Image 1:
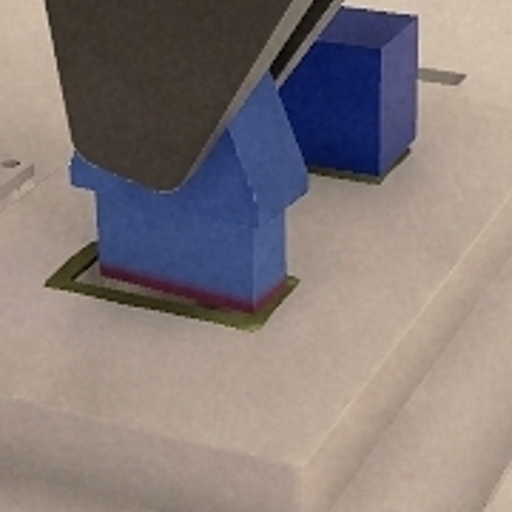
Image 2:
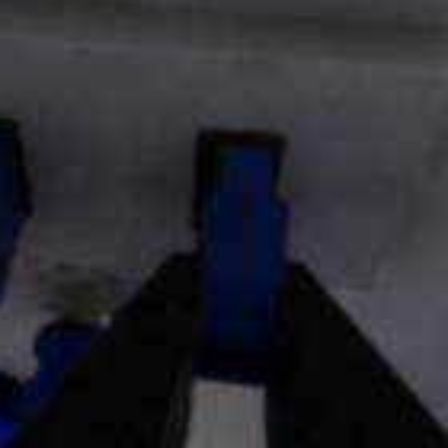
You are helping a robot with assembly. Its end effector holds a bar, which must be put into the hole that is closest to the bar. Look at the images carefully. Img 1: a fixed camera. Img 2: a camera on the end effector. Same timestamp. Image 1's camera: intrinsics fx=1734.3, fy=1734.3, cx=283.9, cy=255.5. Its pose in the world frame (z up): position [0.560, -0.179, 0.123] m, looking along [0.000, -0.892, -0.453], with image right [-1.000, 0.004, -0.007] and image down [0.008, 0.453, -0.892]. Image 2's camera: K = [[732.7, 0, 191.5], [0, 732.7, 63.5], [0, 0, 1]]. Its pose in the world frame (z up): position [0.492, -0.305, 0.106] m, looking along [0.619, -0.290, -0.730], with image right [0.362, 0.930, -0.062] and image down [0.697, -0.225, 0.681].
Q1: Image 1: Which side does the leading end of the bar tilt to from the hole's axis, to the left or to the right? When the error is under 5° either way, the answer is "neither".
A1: neither

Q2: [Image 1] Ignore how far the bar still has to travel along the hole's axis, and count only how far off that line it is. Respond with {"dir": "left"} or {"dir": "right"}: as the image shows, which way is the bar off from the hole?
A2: {"dir": "right"}

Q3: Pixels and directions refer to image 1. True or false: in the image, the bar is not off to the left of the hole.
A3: True

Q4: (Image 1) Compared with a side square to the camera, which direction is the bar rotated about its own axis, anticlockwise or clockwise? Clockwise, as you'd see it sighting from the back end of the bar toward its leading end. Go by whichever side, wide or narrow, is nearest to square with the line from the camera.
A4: clockwise

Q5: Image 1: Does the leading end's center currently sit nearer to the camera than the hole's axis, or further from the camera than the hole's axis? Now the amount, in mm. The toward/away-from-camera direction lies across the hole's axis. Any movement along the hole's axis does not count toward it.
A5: nearer, 1.1 mm

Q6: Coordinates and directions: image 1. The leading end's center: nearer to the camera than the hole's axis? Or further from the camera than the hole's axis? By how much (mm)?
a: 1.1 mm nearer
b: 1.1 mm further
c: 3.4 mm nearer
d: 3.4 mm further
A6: a

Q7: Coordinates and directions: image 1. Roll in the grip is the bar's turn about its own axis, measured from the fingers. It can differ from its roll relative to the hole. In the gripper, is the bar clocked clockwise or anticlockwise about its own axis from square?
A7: clockwise

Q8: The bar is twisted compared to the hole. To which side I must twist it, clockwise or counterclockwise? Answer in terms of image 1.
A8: Counterclockwise

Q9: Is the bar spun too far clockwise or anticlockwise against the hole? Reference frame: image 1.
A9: clockwise
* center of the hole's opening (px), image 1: (169, 281)
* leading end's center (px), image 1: (192, 281)
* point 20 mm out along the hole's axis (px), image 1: (161, 94)
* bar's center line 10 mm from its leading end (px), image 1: (188, 189)
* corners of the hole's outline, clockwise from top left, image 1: (66, 279), (102, 248), (273, 283), (241, 316)
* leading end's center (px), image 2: (235, 179)
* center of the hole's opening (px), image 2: (234, 188)
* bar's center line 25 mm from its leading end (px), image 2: (229, 355)
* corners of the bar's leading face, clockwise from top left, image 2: (224, 134), (272, 141), (245, 219), (203, 213)
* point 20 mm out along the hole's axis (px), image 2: (231, 320)
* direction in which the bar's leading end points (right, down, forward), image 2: [0.07, -0.69, 0.72]
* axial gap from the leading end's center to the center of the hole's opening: 0.5 mm
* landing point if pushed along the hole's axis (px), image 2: (235, 176)
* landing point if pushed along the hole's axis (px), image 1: (192, 285)
